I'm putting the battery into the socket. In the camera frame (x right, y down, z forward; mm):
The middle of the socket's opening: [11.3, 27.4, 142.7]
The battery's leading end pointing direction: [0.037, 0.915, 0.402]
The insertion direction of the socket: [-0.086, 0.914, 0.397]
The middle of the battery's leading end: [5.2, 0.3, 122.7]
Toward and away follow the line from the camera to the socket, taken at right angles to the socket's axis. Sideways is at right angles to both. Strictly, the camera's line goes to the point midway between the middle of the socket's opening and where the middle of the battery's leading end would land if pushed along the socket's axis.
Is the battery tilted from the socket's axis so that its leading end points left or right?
Right
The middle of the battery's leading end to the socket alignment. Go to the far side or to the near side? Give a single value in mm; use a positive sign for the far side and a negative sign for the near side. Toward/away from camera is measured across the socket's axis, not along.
8.6
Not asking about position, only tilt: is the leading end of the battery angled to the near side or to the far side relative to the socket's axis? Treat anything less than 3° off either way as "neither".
neither
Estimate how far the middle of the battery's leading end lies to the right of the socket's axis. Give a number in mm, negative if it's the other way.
-7.9
